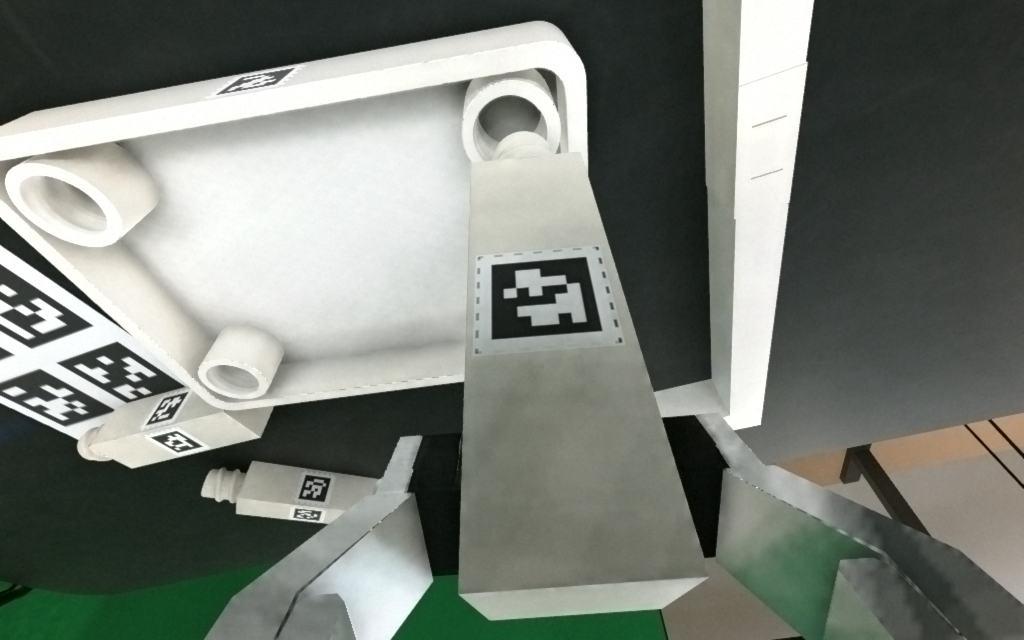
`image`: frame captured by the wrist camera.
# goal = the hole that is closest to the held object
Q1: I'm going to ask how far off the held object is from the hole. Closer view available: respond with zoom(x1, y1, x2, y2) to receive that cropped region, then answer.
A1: zoom(350, 70, 650, 370)
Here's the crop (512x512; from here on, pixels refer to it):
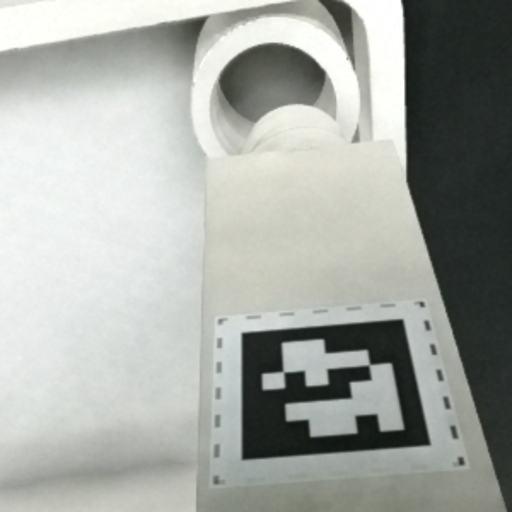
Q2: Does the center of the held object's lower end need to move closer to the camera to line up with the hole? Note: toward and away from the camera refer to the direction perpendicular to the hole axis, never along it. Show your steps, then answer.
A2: Leading end at x=294, y=152, hole at x=273, y=111
Gap along the axis ≈ 2.5 mm
Pushed straight in, it lands at x=293, y=147
Its miss has a component of 38.5 px farther from the camera
Scale that way ≈ 5.1 px/mm
Offset = 38.5 / 5.1 = 7.5 mm
Answer: yes
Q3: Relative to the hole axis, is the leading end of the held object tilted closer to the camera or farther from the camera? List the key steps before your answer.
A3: Leading end at x=294, y=152
50 mm back along its center line: x=315, y=320
If it were straight, that would be at x=317, y=294
The difference has a component of 27.0 px farther from the camera
At about 5.52 px/mm, that's 27.0 / 5.52 = 4.9 mm
Its tail end leans asin(4.9 / 50) = 6° that way, so its leading end points closer to the camera
Answer: closer
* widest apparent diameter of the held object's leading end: 102 px
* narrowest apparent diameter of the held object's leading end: 94 px
